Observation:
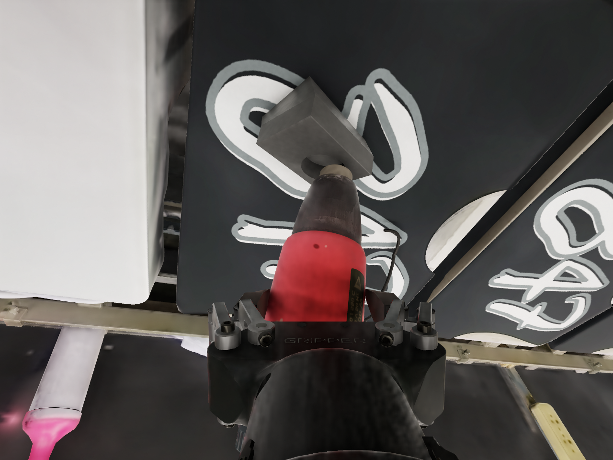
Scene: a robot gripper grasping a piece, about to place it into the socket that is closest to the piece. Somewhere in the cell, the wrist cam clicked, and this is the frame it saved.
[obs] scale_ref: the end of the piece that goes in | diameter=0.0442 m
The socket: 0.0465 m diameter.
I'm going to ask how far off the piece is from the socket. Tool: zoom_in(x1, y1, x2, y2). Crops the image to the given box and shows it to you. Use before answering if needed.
zoom_in(160, 90, 430, 360)
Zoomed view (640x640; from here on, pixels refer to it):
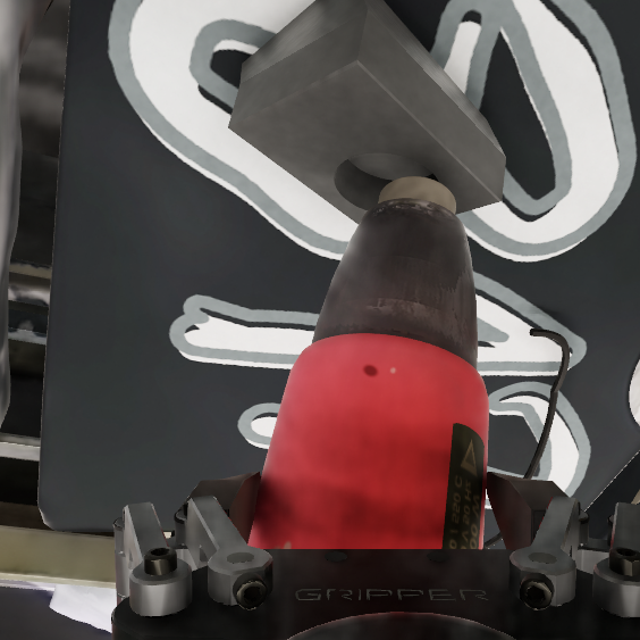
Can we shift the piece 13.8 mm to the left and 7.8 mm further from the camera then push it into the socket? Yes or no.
No. Tilt the piece's tail end 7° further from the camera, pivoting on its leading end. Then make that move, and push it straight in.
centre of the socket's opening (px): x=386, y=186
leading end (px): x=417, y=201
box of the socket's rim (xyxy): [333, 152, 440, 216]
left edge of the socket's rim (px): x=333, y=178
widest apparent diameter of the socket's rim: 108 px
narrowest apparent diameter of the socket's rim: 61 px
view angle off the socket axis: 56°
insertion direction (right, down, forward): [0.17, -0.92, 0.37]
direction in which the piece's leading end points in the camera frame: [0.17, -0.87, 0.47]
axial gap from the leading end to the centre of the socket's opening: 10.1 mm
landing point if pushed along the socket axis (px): x=420, y=181
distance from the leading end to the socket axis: 15.9 mm
